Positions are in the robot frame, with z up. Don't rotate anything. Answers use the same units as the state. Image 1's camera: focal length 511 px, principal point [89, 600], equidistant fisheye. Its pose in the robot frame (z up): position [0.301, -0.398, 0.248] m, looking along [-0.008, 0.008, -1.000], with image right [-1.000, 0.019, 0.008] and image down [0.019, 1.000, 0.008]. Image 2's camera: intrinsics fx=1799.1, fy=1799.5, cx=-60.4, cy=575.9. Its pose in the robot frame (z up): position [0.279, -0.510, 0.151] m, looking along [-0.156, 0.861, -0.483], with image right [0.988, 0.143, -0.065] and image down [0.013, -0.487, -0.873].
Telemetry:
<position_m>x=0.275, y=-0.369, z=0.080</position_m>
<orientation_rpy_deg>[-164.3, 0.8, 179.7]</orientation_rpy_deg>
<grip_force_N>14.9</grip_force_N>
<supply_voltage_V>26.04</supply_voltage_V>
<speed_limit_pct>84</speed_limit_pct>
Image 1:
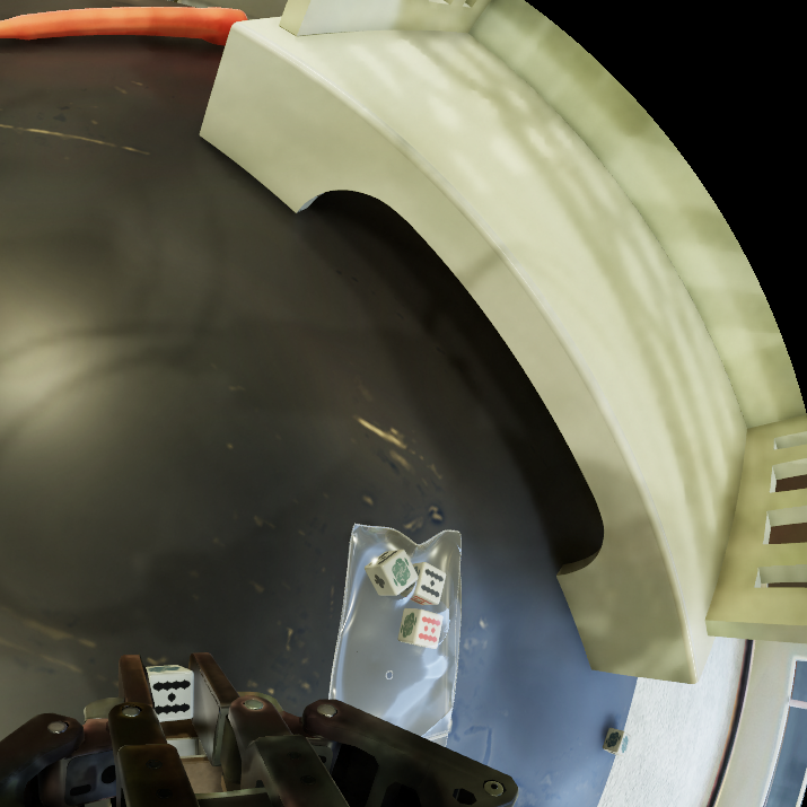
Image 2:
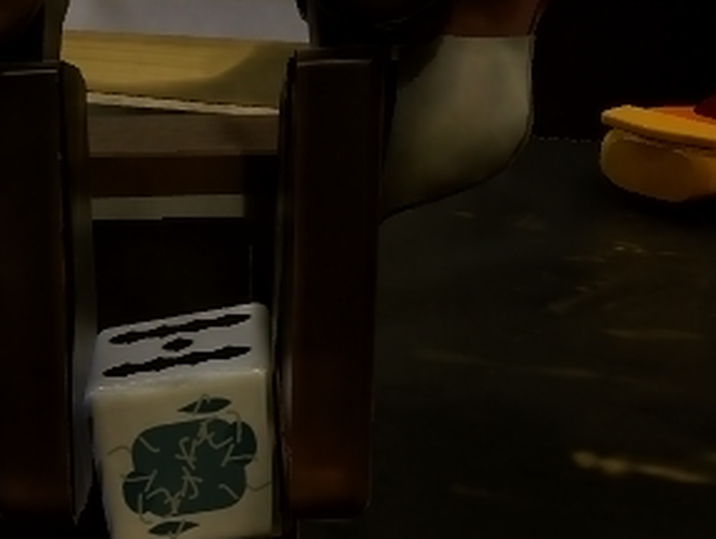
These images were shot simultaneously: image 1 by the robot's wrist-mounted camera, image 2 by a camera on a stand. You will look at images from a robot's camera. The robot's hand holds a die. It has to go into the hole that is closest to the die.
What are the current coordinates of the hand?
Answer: x=0.275, y=-0.369, z=0.080

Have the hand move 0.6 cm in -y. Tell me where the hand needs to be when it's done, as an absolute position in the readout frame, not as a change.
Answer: x=0.275, y=-0.375, z=0.080

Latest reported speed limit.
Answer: 84%
